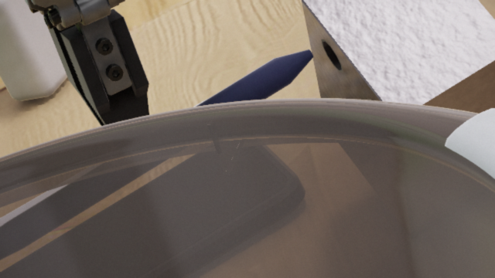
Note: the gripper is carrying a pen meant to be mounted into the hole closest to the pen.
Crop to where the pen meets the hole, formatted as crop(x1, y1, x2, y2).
crop(220, 0, 400, 180)
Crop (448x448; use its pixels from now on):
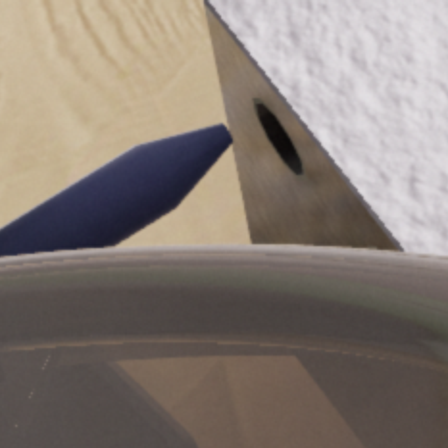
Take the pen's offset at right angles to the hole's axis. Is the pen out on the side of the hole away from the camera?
No
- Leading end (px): (227, 132)
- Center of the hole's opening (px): (279, 139)
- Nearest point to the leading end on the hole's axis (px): (241, 162)
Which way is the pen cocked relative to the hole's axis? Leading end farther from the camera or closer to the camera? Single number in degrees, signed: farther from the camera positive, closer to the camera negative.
0
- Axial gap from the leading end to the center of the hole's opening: 7 mm
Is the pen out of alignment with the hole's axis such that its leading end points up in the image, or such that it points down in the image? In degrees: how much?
0 deg
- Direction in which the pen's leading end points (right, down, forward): [0.84, -0.52, 0.15]
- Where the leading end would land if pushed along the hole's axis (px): (265, 109)
